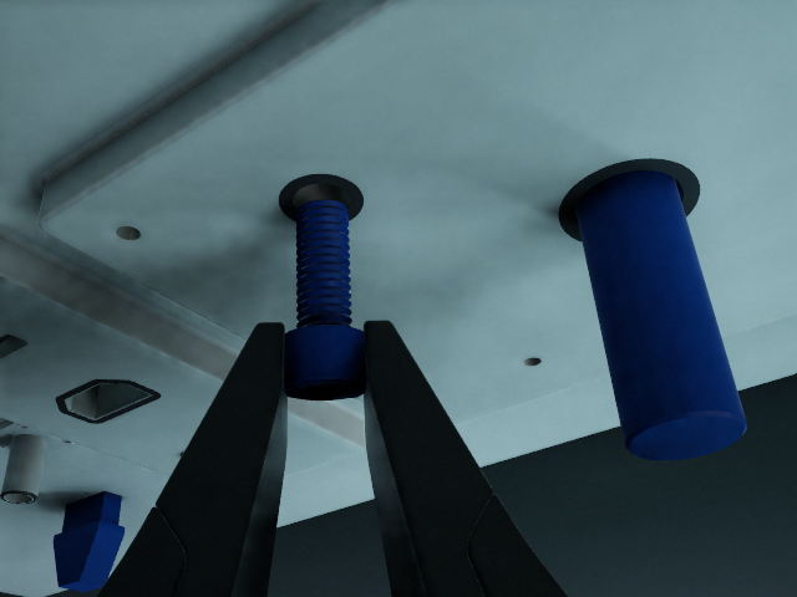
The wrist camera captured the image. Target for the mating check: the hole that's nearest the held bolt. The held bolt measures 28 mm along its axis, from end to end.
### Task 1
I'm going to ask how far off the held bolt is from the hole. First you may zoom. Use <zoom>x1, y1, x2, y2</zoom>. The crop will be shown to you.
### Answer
<zoom>160, 130, 460, 430</zoom>
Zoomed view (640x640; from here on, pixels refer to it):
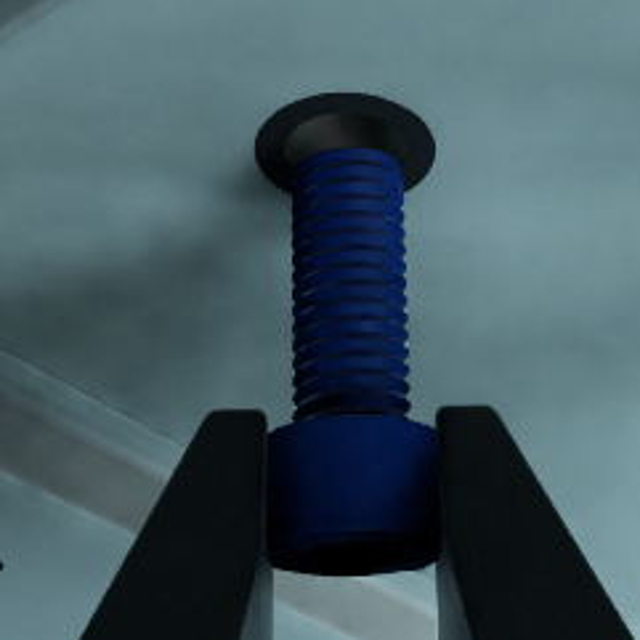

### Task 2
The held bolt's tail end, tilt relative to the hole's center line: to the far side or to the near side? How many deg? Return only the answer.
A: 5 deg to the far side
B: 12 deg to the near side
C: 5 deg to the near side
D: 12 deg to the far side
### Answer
D

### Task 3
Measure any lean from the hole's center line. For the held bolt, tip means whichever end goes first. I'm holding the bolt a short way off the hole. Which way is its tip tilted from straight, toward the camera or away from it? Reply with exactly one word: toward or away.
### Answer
toward

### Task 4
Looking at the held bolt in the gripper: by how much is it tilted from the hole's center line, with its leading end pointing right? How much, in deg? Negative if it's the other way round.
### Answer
-1

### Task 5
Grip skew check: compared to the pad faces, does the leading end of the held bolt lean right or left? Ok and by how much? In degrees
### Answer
0 deg
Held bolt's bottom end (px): (347,172)
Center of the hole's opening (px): (345,152)
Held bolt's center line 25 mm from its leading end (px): (353,507)
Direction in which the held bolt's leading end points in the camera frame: [-0.05, -0.94, 0.34]
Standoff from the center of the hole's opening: 2 mm
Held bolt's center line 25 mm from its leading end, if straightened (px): (349,476)
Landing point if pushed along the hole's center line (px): (347,153)
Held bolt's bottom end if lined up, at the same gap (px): (345,171)
